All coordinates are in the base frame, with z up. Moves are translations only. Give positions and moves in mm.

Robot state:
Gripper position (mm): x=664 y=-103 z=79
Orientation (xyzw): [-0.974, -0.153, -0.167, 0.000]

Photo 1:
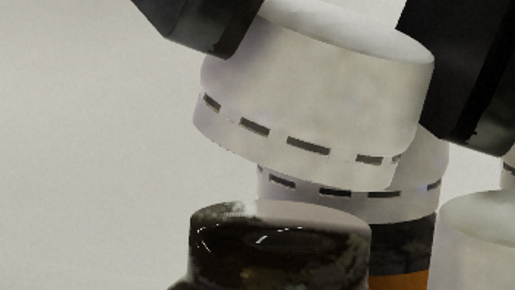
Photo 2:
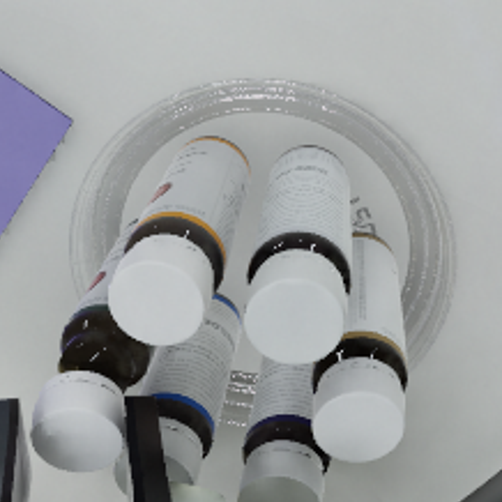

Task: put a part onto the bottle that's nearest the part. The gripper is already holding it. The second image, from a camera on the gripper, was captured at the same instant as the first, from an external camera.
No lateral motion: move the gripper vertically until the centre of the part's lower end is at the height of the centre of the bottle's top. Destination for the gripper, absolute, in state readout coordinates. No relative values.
x=664 y=-103 z=71
